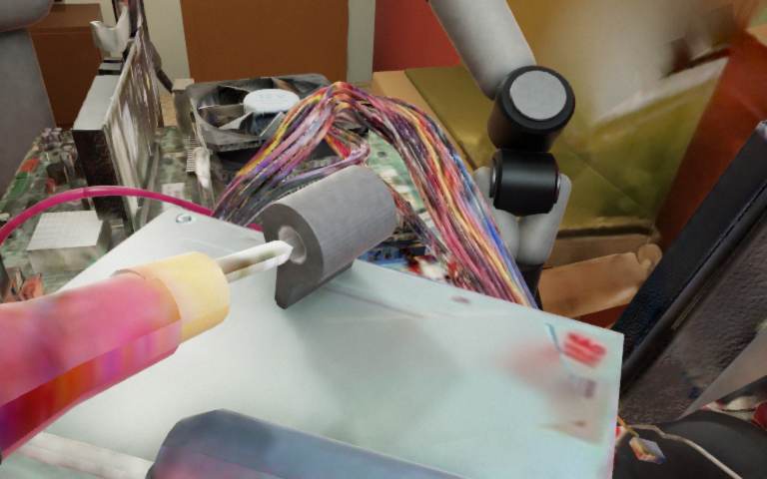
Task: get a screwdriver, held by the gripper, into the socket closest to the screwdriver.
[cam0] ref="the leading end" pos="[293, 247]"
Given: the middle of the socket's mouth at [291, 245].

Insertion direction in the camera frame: [0.65, -0.41, 0.64]
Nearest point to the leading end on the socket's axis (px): [285, 248]
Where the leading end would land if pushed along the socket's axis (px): [299, 243]
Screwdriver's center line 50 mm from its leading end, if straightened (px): [88, 362]

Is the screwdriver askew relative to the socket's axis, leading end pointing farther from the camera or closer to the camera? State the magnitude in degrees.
Farther, 18 degrees

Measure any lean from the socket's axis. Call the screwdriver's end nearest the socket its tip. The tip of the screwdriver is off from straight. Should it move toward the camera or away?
toward

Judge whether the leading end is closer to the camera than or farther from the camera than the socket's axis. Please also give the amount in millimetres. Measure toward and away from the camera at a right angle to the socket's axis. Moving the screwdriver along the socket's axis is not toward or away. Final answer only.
Closer, 3.1 mm

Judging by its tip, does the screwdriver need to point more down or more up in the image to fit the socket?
up
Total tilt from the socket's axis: 19 degrees
